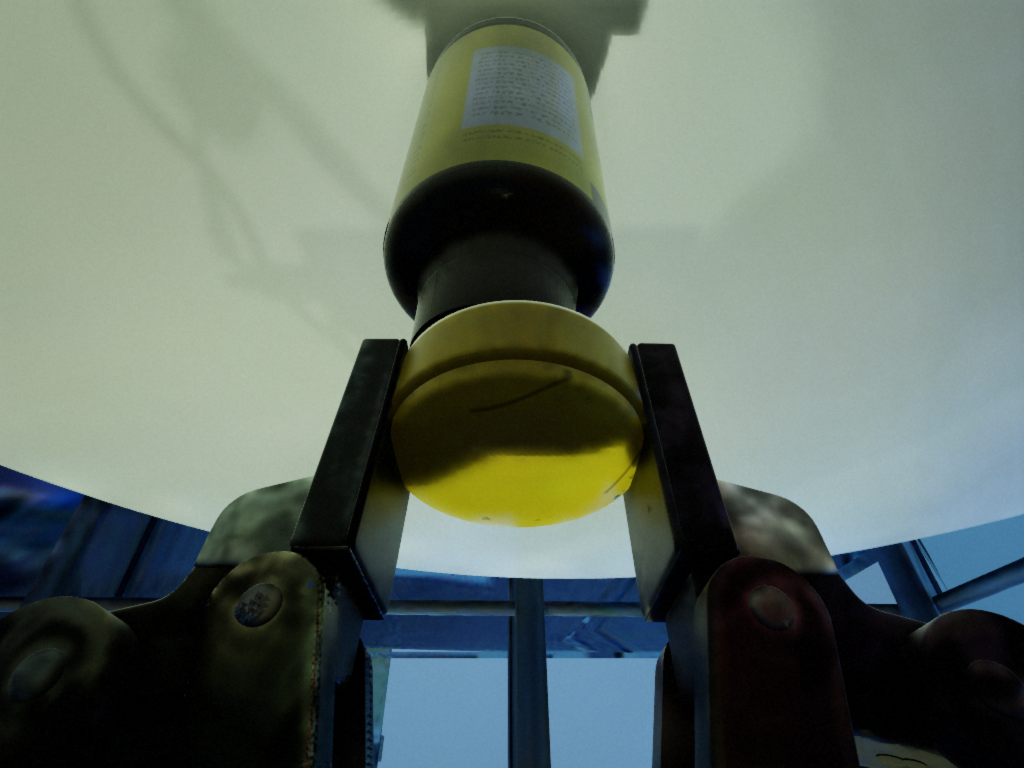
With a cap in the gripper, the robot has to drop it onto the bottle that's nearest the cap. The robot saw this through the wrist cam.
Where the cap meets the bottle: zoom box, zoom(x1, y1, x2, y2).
zoom(300, 160, 750, 610)
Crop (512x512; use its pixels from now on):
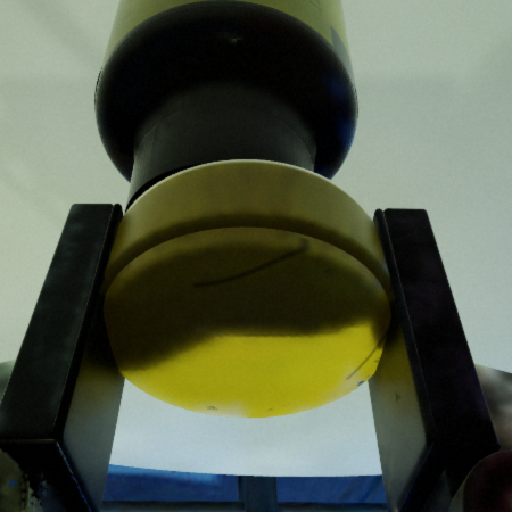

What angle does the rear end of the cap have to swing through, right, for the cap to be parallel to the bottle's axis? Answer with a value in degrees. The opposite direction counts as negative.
0
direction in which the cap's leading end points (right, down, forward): [0.02, -0.71, 0.70]
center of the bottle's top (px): [221, 234]
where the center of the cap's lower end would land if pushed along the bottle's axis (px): [247, 224]
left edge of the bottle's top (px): [123, 231]

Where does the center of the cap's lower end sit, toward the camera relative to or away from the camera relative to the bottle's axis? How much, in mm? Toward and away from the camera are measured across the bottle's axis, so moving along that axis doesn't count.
toward, 2.6 mm

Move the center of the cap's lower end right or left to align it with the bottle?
left

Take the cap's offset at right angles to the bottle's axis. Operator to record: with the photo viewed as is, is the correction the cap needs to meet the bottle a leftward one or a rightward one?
Leftward
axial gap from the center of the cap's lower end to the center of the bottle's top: 8.6 mm
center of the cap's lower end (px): [246, 267]
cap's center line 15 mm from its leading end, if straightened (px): [246, 356]

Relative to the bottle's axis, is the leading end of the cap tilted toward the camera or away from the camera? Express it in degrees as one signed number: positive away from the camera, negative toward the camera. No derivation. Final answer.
+7

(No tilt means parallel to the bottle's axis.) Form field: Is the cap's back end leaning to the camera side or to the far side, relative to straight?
The back end leans 7° to the camera side.
